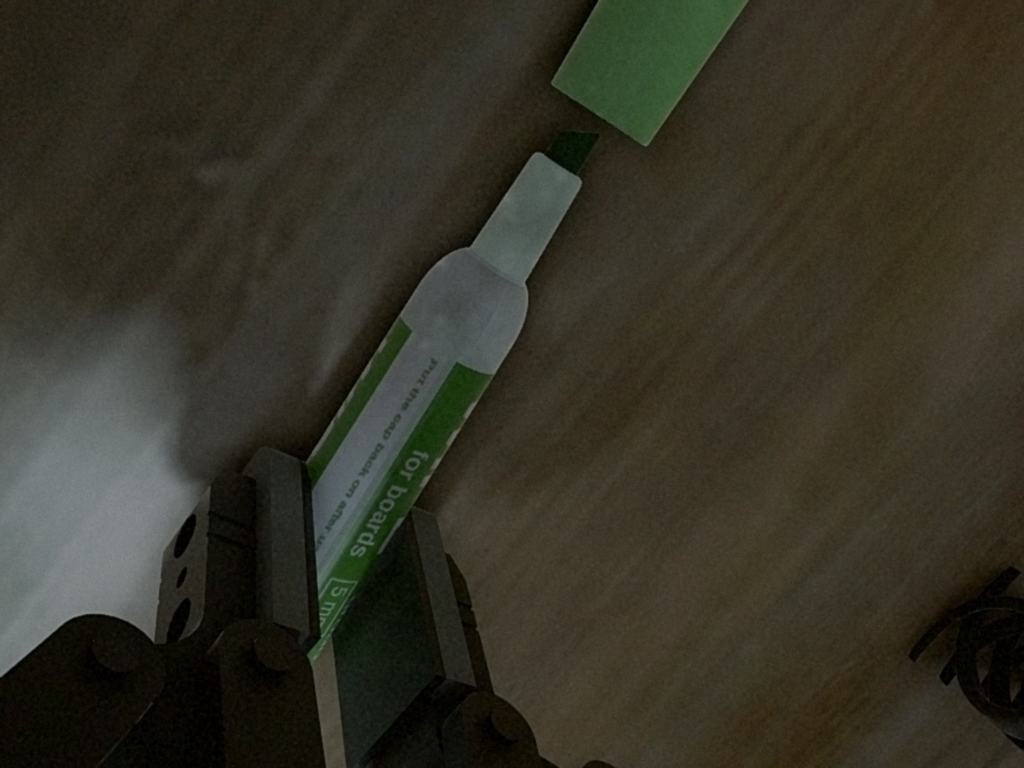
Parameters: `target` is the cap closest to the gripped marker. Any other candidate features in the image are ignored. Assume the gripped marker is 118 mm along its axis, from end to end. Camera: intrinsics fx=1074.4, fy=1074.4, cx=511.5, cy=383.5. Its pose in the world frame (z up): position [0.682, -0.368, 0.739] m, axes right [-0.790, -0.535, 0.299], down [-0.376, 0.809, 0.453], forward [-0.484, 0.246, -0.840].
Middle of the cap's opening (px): x=598, y=115
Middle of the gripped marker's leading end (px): x=591, y=128
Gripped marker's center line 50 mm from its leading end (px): x=405, y=420
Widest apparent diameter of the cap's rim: 99 px
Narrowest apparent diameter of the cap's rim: 0 px
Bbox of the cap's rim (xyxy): [557, 88, 639, 142]
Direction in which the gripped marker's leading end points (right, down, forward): [0.53, -0.82, -0.22]
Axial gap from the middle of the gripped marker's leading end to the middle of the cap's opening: 2.0 mm
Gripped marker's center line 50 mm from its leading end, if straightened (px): x=406, y=418
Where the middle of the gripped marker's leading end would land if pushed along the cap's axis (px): x=599, y=115
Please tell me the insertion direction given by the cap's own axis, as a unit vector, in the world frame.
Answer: [0.00, -1.00, 0.00]
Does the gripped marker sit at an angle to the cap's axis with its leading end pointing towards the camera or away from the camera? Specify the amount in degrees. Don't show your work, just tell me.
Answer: Away, 1°
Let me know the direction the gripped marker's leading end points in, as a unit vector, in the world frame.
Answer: [-0.01, -1.00, -0.03]
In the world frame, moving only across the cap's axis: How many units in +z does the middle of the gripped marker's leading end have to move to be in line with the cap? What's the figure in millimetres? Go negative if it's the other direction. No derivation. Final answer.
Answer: 1.8
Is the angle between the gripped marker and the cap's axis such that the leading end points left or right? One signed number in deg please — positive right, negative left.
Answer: 0
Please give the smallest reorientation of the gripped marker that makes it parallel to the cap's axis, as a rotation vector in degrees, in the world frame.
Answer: [-1, 0, 1]
